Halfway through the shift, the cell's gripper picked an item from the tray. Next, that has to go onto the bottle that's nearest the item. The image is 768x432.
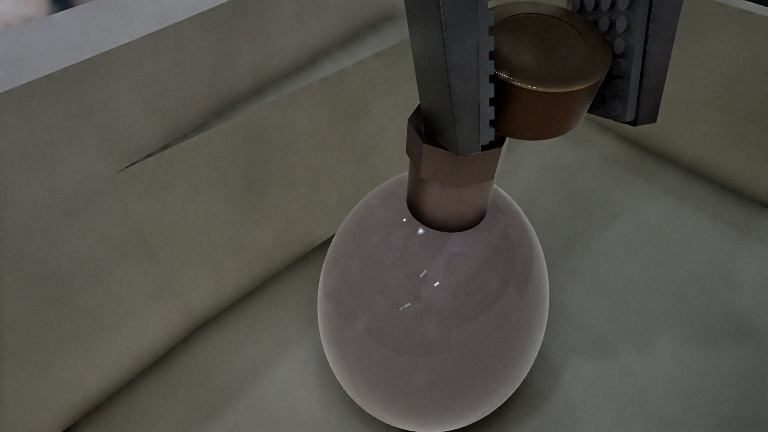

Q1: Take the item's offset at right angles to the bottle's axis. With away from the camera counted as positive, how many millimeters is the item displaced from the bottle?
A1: 8 mm
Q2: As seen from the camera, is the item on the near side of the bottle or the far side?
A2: far
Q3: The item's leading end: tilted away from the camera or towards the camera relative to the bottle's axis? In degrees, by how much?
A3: away, 8°
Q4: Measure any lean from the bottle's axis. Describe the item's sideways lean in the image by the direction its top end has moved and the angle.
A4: Right, 3°
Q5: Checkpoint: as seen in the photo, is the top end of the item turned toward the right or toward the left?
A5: right
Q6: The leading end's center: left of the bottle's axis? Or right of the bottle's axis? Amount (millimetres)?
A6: right, 12 mm
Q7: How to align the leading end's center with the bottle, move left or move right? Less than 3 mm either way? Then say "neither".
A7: left
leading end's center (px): (520, 95)
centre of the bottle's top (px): (460, 121)
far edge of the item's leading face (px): (527, 56)
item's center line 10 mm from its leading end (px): (533, 58)
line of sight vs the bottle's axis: 54°
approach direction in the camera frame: [-0.01, 0.67, 0.75]
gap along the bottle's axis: 4 mm
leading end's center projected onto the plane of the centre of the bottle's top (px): (515, 110)
